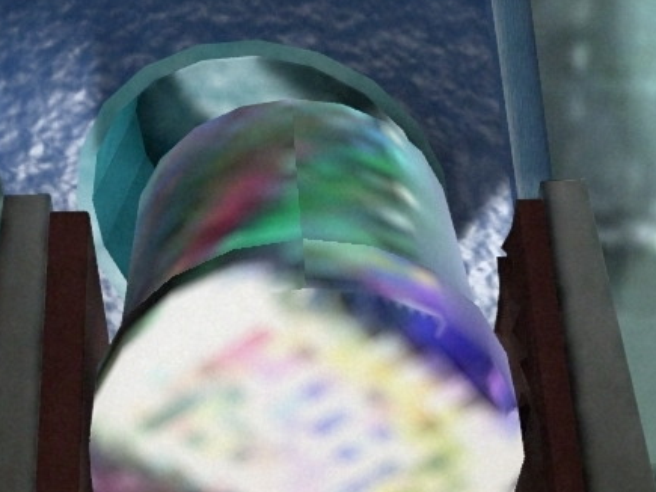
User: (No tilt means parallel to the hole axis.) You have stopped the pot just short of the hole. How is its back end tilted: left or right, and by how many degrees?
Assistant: Right, 12°
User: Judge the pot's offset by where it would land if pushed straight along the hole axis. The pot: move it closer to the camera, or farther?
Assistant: Farther
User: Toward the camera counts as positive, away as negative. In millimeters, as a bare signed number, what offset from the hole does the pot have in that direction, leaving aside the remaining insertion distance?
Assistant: 1.3
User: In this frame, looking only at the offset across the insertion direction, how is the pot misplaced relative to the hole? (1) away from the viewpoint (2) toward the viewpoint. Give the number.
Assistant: 2
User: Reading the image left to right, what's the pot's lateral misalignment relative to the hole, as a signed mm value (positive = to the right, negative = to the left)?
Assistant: +3.2 mm
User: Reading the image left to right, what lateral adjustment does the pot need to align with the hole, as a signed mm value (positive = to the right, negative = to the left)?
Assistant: -3.2 mm
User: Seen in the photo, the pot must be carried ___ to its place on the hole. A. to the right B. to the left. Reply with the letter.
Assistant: B
